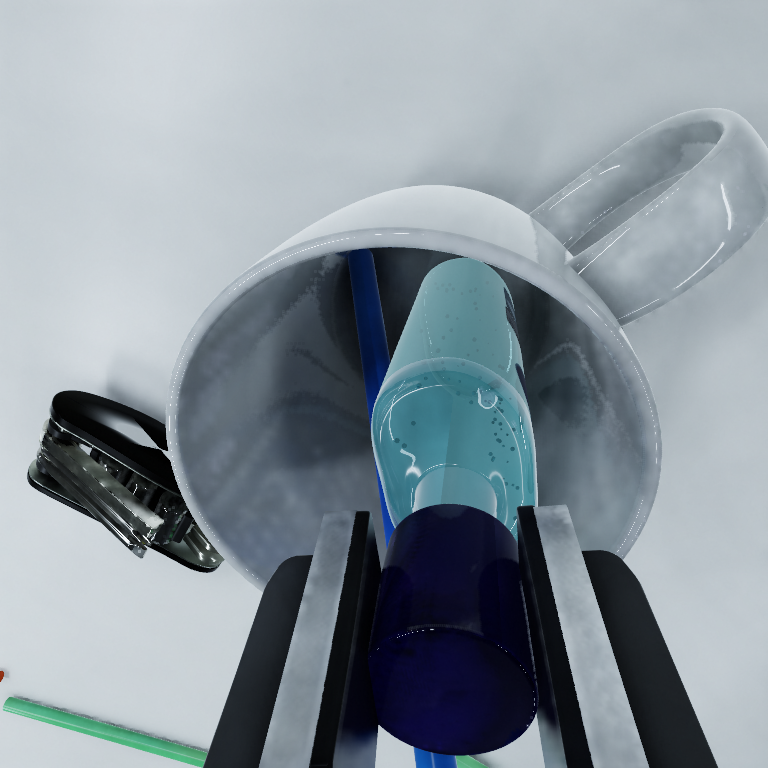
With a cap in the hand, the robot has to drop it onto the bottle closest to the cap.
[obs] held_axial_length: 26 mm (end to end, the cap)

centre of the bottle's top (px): [455, 501]
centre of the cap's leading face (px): [452, 557]
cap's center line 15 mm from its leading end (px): [449, 627]
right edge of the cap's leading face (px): [520, 565]
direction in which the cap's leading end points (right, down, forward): [0.15, -0.39, 0.91]
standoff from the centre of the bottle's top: 12.6 mm
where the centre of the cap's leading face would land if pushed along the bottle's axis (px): [457, 509]
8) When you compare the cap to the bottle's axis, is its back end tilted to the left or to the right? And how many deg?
1 deg right
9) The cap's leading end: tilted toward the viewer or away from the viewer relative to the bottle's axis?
away
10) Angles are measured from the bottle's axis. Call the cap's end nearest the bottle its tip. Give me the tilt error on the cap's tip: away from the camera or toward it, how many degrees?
Away from the camera, 4°
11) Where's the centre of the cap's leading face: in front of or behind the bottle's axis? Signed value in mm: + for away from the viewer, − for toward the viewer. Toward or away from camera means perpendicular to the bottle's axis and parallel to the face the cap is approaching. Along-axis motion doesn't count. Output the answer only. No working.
1.9
